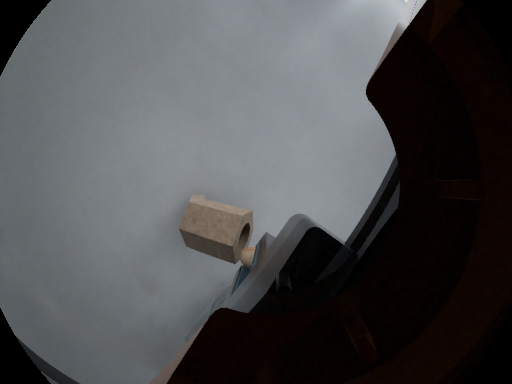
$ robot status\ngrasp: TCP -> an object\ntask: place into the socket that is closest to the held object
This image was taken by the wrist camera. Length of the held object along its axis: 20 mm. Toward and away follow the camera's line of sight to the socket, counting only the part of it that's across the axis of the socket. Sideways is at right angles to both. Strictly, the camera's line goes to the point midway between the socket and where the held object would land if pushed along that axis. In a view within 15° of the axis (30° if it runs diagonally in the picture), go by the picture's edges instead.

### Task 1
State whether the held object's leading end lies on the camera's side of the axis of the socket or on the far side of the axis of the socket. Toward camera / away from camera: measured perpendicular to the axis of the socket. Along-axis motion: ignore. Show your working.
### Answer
Leading end at (240, 254), socket at (244, 236)
Gap along the axis ≈ 3.0 mm
Pushed straight in, it lands at (235, 252)
Its miss has a component of 3.9 px towards the camera
Scale that way ≈ 0.54 px/mm
Offset = 3.9 / 0.54 = 7.2 mm
So: Camera's side
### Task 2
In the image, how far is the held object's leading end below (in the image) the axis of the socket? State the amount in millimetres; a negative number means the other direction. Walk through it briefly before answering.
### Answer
Leading end at (240, 254), socket at (244, 236)
Gap along the axis ≈ 3.0 mm
Pushed straight in, it lands at (235, 252)
Its miss has a component of 17.4 px down in the image
Scale that way ≈ 1.73 px/mm
Offset = 17.4 / 1.73 = 10.1 mm
So: 10.1
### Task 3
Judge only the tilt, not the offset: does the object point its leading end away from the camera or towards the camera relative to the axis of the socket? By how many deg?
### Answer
2° away
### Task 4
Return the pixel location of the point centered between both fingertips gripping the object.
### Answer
(268, 265)
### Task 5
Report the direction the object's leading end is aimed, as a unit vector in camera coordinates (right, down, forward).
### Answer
[-0.93, -0.18, 0.33]
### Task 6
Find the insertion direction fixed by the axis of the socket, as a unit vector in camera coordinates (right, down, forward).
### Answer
[-0.94, -0.18, 0.29]
